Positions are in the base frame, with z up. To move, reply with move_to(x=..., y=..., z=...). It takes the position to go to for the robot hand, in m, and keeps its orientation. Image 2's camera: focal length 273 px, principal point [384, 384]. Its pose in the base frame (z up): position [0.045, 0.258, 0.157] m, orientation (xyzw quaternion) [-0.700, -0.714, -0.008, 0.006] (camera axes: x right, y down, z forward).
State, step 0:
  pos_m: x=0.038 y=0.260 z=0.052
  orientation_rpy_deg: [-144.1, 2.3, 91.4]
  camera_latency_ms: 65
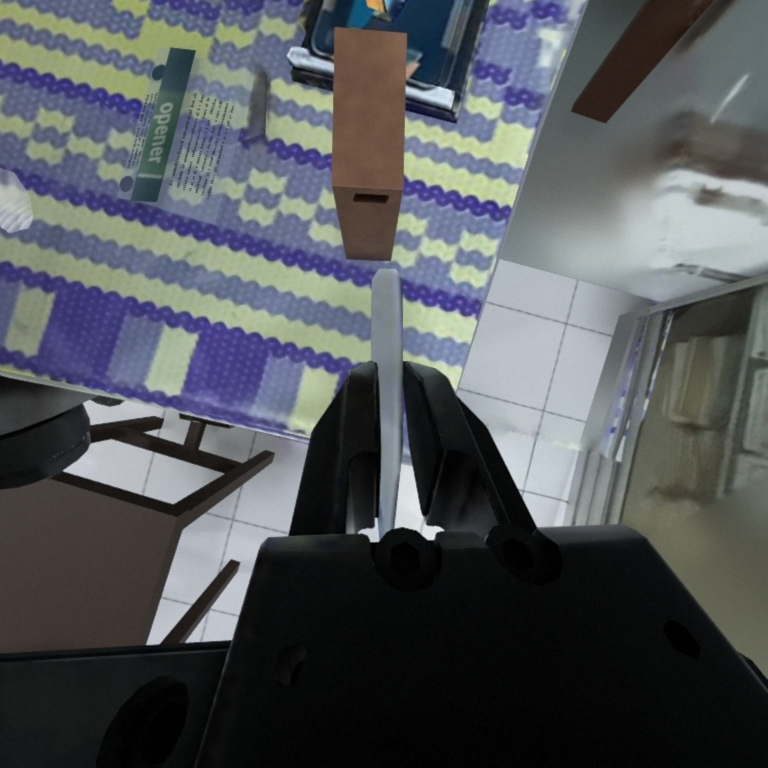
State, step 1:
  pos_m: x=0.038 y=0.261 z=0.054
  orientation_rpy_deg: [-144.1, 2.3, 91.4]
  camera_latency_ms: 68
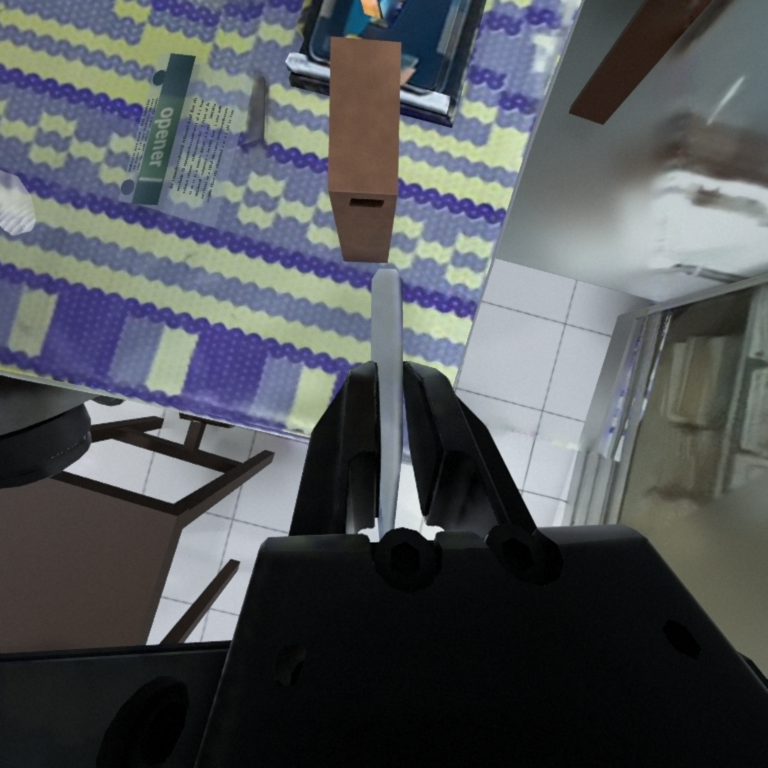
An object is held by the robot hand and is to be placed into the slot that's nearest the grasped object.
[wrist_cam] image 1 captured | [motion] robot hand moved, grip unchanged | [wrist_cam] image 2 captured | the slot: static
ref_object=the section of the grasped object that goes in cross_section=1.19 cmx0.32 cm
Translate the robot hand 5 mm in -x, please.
move_to(x=0.033, y=0.261, z=0.054)
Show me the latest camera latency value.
68 ms
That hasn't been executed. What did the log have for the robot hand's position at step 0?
x=0.038 y=0.260 z=0.052
